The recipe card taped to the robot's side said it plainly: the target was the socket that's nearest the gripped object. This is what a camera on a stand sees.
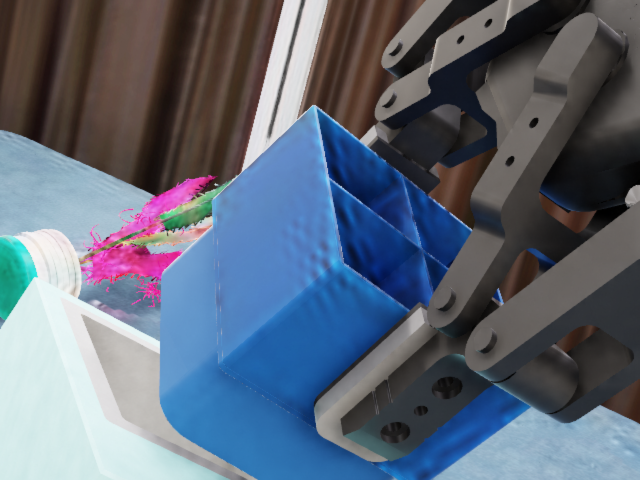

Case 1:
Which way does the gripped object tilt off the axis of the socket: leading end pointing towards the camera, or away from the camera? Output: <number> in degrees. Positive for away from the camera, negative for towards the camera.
18
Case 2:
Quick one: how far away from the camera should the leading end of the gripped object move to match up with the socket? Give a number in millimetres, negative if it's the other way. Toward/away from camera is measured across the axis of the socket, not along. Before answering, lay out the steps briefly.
Leading end at (250,391), socket at (203,413)
Gap along the axis ≈ 15.2 mm
Pushed straight in, it lands at (217,439)
Its miss has a component of 13.7 px towards the camera
Scale that way ≈ 1.02 px/mm
Offset = 13.7 / 1.02 = 13.4 mm
Answer: 13.4
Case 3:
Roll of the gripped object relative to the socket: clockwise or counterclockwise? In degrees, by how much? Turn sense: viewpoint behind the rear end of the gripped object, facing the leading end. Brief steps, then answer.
Across its leading end, its midline runs from (159,334) to (334,442)
Matched to the socket, that would run from (159,333) to (334,443)
So it's rolled about 1° counterclockwise
Answer: counterclockwise, 1°
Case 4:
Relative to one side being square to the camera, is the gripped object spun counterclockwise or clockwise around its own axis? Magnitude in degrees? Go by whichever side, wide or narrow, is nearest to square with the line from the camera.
counterclockwise, 35°
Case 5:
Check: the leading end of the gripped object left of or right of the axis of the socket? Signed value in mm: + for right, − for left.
6.9
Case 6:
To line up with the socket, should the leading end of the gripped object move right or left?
left
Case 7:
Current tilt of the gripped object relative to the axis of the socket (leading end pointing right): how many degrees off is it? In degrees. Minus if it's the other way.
-14
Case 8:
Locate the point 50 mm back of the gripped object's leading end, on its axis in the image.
(392,272)
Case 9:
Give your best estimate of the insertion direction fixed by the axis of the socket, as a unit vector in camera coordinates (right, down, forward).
[-0.56, 0.82, 0.09]
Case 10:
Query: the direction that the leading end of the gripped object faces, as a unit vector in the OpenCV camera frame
[-0.70, 0.61, 0.38]
